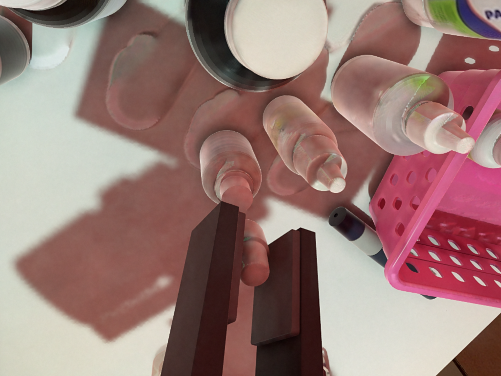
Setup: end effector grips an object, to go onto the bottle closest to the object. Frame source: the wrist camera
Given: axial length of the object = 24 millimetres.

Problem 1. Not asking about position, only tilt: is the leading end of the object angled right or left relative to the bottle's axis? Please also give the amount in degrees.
left, 6 degrees

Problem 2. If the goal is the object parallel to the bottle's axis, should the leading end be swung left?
no

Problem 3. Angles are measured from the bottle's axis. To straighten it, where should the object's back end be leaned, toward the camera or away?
It should be leaned away from the camera.

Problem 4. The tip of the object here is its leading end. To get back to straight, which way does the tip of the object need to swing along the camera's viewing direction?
Toward the camera

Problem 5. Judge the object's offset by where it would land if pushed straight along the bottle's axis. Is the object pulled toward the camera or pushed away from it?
pushed

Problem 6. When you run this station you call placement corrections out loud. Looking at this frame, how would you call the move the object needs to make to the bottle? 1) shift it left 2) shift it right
2

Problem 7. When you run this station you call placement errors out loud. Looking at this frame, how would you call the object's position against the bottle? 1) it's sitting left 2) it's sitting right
1
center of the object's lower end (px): [240, 240]
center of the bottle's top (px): [237, 199]
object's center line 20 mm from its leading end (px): [252, 268]
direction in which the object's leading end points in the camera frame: [-0.24, -0.37, 0.90]
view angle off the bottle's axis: 30 degrees
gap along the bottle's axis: 24.2 mm
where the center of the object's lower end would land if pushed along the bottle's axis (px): [233, 209]
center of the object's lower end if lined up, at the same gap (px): [244, 229]
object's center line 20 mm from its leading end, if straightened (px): [247, 273]
